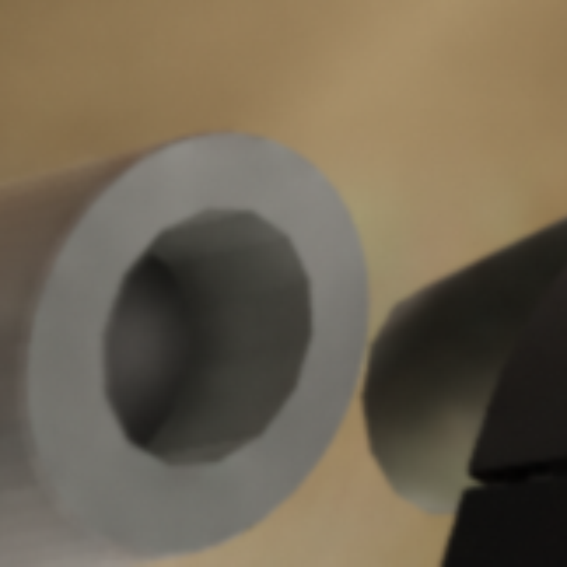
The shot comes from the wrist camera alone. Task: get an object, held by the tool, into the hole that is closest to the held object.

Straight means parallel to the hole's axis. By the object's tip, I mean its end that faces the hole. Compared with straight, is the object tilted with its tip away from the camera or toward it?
It's tilted with its tip toward the camera.
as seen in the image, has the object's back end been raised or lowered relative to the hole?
it's been raised.
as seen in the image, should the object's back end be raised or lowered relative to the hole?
it should be lowered.
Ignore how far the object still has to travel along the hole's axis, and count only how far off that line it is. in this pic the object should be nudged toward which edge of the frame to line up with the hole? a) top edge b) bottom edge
a
